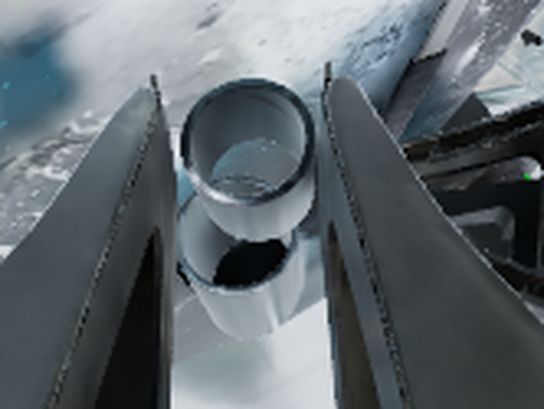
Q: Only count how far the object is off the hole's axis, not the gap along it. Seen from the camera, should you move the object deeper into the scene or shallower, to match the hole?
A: Deeper

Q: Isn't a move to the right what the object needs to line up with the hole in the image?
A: No

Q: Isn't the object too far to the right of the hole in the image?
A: Yes

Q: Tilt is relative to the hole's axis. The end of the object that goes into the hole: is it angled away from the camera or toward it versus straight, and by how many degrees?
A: Away from the camera, 7°

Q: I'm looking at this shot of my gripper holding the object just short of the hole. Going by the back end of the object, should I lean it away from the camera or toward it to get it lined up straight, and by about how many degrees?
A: Away from the camera, 7°

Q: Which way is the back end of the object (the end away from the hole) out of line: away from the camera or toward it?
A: Toward it
